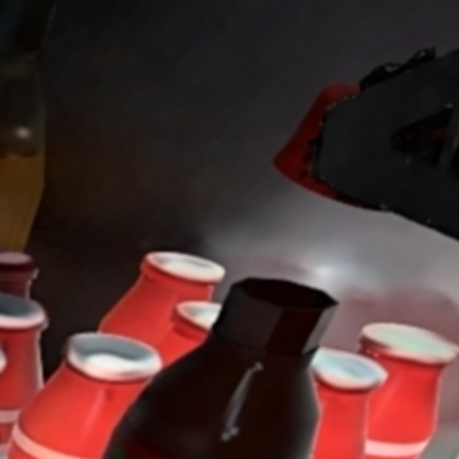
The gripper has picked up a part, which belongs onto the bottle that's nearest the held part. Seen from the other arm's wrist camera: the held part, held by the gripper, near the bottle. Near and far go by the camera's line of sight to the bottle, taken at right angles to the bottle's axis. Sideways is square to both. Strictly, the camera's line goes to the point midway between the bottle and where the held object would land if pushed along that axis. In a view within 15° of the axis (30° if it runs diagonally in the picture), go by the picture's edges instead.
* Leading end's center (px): x=337, y=181
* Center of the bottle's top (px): x=283, y=293
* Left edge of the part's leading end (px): x=272, y=157
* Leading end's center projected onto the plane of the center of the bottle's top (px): x=281, y=295
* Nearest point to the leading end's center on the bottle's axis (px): x=340, y=180

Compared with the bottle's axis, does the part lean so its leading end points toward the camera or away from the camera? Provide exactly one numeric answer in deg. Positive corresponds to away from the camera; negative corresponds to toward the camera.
+2

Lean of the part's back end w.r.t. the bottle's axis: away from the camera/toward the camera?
Toward

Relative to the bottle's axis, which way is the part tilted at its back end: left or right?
Right

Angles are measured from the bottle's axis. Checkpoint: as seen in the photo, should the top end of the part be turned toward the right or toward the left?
left
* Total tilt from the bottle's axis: 10°
